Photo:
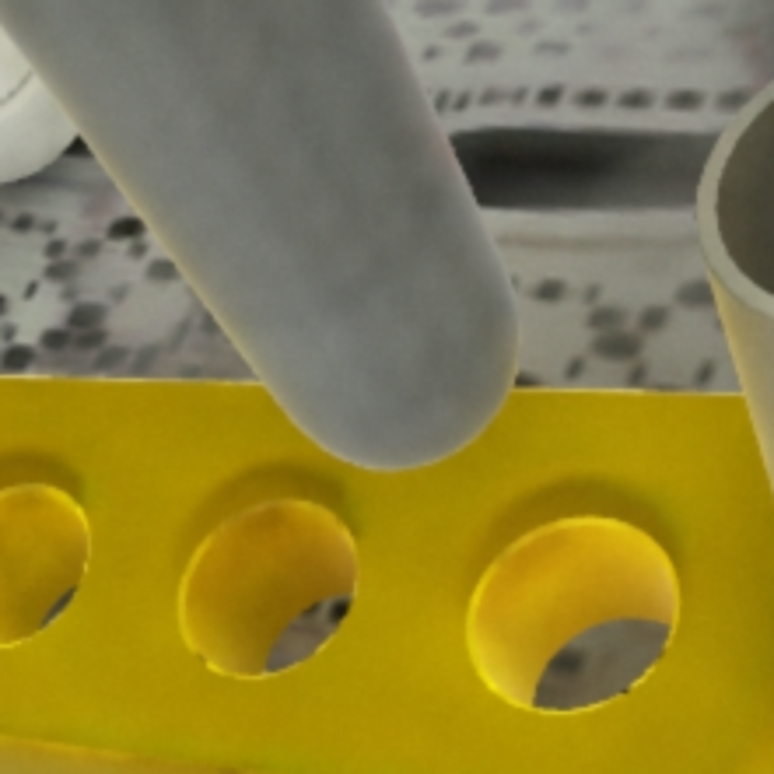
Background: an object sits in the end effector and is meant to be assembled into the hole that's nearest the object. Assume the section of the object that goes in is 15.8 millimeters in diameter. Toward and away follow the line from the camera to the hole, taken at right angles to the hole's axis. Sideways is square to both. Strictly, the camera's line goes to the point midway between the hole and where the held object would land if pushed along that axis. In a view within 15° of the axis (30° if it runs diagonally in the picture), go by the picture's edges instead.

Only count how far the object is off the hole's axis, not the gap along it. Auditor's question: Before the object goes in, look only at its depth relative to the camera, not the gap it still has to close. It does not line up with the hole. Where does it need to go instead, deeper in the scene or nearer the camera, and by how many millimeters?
Nearer the camera, 2.1 mm
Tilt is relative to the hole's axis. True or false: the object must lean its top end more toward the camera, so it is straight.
True
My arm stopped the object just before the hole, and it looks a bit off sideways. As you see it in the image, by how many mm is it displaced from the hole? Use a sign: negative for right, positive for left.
+0.9 mm
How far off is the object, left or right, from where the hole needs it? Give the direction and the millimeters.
0.9 mm left
